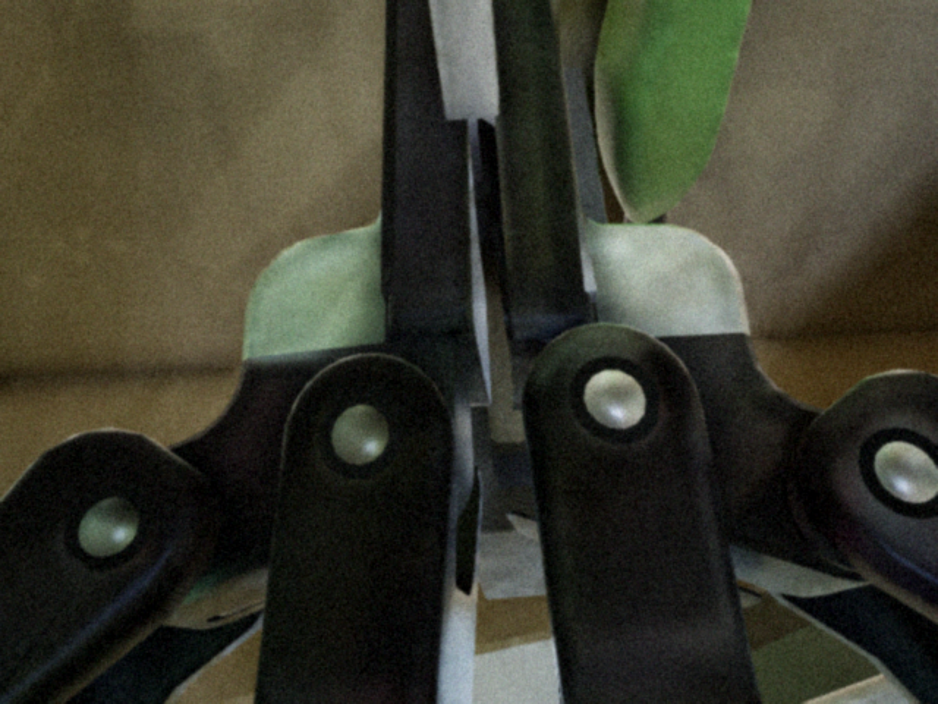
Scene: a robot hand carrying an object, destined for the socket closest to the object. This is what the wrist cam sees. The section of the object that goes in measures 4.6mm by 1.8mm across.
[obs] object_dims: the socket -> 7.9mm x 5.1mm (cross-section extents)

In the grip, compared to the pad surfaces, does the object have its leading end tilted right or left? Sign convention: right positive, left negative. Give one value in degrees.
0
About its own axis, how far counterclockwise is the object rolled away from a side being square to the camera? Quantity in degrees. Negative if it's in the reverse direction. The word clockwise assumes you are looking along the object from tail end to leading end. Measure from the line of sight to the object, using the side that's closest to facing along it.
-6
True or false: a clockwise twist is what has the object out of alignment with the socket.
True
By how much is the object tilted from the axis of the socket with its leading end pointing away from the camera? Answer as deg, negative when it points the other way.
-7
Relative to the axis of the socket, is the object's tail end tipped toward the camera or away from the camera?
Away
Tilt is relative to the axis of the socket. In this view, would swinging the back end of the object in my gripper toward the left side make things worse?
No
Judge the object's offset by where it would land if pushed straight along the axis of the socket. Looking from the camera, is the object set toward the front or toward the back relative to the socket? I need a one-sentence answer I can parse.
It is set toward the back.
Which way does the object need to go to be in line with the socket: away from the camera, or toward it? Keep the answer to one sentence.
It needs to go toward the camera.
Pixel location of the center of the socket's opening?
(519, 468)
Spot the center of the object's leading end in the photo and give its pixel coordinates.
(509, 438)
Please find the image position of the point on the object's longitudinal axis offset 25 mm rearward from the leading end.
(497, 327)
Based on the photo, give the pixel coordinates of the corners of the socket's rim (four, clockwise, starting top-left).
(489, 454), (545, 449), (549, 483), (492, 488)
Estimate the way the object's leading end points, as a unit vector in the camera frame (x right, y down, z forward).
[0.09, 0.59, 0.80]
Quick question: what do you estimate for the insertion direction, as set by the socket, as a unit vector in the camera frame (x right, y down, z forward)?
[0.12, 0.47, 0.87]
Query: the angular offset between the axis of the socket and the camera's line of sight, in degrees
21
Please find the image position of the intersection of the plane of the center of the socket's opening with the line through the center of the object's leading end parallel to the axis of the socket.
(510, 446)
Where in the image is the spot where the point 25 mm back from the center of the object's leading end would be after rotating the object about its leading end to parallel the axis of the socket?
(492, 352)
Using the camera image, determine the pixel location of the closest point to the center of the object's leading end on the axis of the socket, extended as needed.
(517, 461)
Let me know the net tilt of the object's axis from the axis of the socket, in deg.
8
